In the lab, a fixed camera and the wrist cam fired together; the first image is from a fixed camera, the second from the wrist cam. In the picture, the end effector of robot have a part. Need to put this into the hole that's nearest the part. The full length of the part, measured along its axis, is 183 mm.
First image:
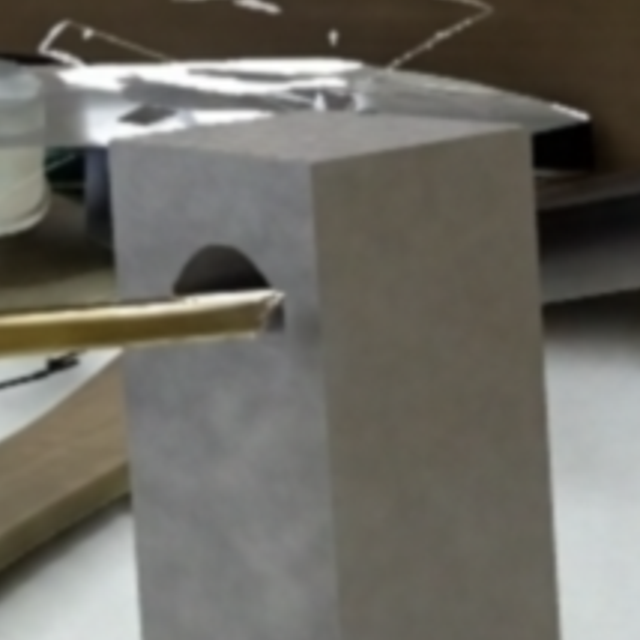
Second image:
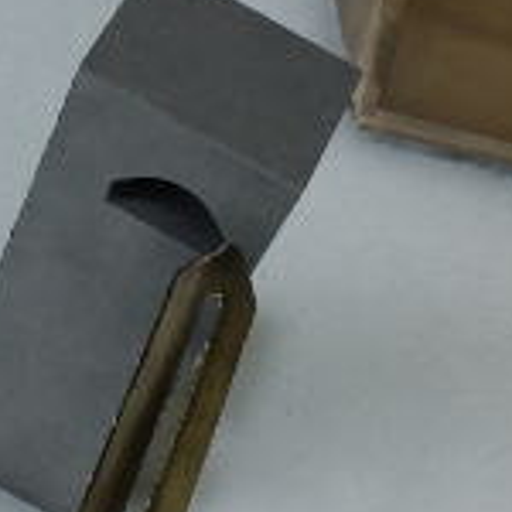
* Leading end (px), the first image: (280, 295)
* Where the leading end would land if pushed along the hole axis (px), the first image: (291, 292)
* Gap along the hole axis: 1 mm
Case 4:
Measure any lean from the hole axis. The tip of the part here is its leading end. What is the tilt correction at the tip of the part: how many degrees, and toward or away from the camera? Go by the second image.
4.1° toward the camera
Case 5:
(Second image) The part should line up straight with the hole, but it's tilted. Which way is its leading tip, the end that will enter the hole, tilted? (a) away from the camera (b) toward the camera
a
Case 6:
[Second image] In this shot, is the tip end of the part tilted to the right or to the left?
It's tilted to the left.
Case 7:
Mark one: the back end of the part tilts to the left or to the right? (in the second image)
right
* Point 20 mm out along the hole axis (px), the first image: (7, 337)
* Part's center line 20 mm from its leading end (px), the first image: (64, 326)
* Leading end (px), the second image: (234, 246)
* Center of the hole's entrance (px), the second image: (170, 209)
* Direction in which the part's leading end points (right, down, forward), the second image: [0.33, -0.74, 0.59]
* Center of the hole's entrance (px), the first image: (225, 291)
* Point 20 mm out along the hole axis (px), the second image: (103, 326)
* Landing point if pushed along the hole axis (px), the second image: (238, 239)
